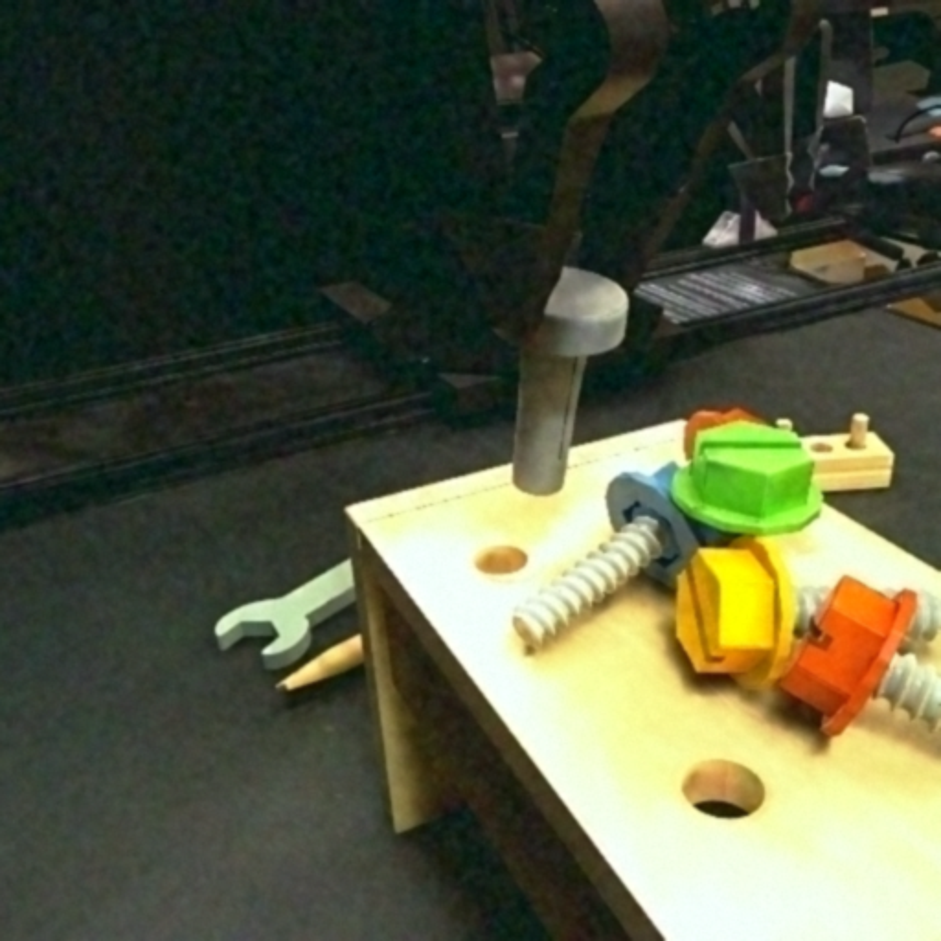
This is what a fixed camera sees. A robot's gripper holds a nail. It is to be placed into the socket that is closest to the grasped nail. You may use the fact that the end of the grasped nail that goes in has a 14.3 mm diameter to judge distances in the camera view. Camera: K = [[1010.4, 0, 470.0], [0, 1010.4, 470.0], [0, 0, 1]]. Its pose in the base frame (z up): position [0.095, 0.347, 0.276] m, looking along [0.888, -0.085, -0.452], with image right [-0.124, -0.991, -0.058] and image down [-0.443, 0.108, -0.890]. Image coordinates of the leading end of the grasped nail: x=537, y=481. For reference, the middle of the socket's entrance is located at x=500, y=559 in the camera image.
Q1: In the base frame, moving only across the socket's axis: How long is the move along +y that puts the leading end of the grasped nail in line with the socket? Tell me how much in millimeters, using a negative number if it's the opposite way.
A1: 11.1
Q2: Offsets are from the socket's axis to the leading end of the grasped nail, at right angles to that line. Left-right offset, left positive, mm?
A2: -11.0 mm
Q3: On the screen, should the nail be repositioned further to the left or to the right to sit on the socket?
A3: It should be repositioned further to the left.
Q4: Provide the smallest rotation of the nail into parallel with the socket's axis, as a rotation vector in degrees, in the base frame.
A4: [-6, 7, 0]
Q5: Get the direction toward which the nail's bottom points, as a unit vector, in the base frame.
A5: [0.12, 0.11, -0.99]
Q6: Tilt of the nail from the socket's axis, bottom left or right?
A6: Left
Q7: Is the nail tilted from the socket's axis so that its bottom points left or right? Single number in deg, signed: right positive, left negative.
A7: -7
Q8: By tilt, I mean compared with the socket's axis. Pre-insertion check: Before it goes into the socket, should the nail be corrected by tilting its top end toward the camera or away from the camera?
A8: Its top end should be tilted 6° away from the camera.
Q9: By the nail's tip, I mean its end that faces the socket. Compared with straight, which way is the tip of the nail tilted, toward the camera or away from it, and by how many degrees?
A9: Away from the camera, 6°
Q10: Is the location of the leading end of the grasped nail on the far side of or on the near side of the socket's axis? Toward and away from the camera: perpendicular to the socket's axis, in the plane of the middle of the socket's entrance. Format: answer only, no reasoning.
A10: Far side
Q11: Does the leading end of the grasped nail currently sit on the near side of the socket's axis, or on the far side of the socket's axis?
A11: Far side
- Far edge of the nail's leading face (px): x=536, y=467
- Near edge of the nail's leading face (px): x=538, y=496
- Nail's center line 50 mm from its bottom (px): x=559, y=308
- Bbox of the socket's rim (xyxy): [472, 545, 528, 574]
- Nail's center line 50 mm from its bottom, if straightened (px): x=531, y=301
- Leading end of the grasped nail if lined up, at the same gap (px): x=496, y=486
